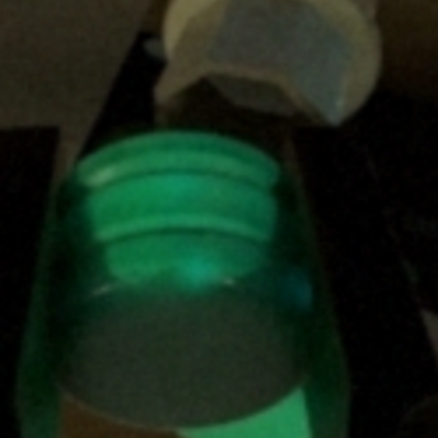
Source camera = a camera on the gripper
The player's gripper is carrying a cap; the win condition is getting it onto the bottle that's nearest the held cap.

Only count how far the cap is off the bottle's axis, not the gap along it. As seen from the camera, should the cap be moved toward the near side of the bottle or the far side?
near

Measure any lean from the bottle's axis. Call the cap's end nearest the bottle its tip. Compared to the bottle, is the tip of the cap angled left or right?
Left.

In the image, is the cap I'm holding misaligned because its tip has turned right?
No

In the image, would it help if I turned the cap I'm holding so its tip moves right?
Yes

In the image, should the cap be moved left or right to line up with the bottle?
Right

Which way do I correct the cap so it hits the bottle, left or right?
right

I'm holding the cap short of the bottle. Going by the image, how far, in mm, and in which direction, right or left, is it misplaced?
4 mm, left
